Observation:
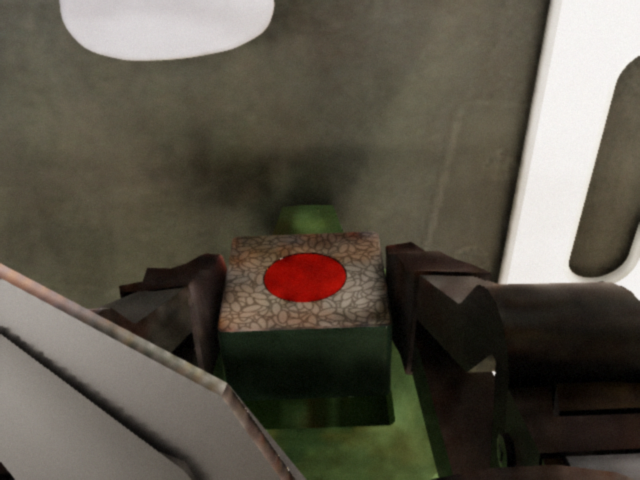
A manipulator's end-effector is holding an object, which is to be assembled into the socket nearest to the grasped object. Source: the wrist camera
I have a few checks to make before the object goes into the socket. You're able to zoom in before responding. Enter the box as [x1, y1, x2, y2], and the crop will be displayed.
[110, 170, 420, 480]
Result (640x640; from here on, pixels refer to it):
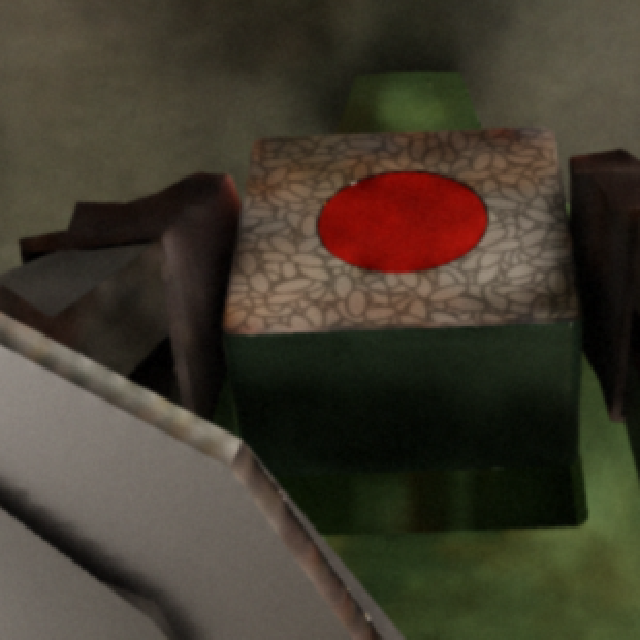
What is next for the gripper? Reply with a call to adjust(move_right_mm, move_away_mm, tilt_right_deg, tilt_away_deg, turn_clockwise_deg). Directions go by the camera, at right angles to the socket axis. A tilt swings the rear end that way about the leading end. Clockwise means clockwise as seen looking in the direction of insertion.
adjust(-0.1, -4.3, 0, -4, 0)
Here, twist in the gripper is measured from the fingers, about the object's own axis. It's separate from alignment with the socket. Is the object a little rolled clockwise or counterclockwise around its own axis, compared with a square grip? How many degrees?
Clockwise, 0.8°
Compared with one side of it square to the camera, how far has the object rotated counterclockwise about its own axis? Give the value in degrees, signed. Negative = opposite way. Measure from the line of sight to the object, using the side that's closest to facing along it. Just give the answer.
-2.2
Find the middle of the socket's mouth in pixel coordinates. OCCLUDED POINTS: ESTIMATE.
[412, 400]
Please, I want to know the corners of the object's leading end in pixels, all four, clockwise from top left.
[269, 271], [552, 260], [580, 468], [241, 481]
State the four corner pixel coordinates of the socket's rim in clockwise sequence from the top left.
[262, 294], [558, 284], [590, 526], [237, 539]
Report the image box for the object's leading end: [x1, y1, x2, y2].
[241, 260, 580, 481]
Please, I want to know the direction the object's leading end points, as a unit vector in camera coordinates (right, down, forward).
[0.04, 0.84, 0.54]
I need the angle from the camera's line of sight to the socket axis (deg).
42.5°
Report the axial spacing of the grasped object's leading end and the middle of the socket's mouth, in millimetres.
2 mm
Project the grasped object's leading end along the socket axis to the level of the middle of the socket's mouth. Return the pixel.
[411, 372]
